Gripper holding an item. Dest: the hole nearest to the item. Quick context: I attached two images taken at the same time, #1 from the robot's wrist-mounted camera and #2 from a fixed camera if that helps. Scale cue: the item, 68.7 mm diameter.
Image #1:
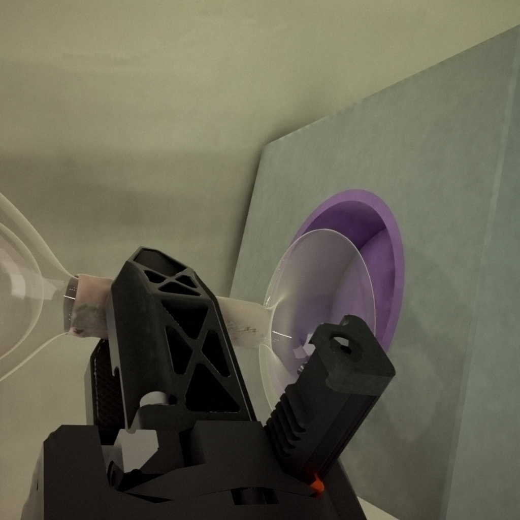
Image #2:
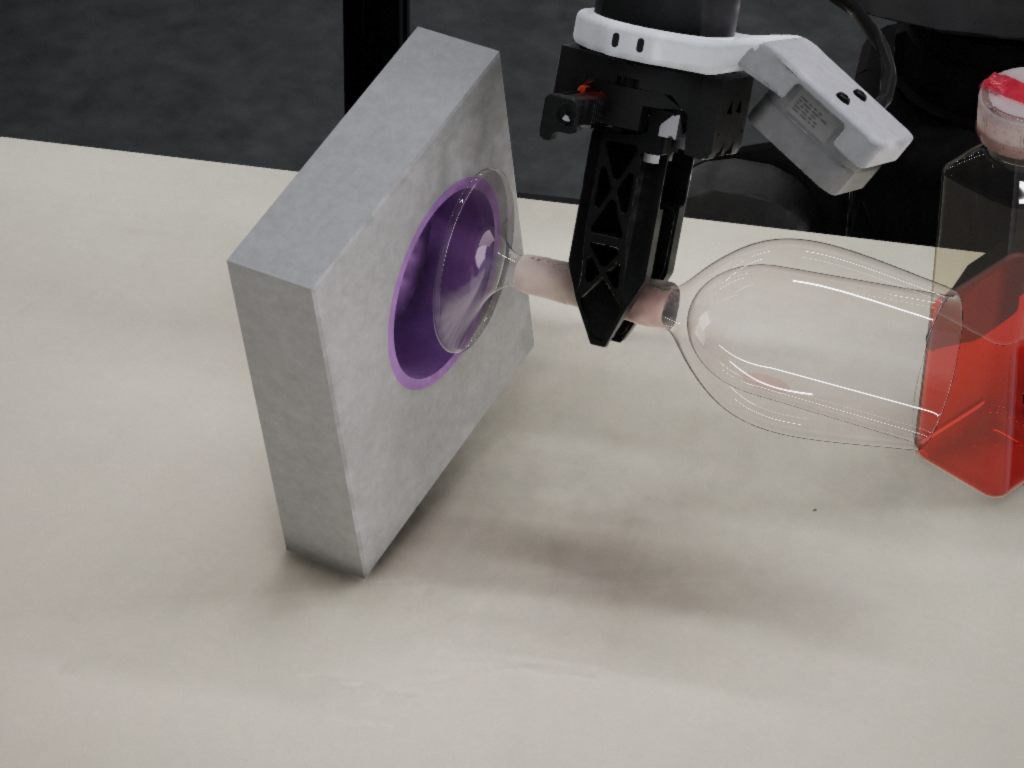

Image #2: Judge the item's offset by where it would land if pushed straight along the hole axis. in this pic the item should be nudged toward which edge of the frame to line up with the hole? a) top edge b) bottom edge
b
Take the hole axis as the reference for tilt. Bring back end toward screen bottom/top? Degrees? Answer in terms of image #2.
Toward screen bottom, 5°
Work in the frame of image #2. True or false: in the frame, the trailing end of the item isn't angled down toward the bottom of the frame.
True
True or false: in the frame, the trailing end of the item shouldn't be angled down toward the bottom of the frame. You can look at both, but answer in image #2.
False
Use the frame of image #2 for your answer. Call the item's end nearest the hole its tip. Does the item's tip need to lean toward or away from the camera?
It needs to lean away from the camera.
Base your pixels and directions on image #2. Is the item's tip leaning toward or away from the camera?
It's leaning toward the camera.
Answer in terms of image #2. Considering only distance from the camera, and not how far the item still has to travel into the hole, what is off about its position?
It is too far from the camera
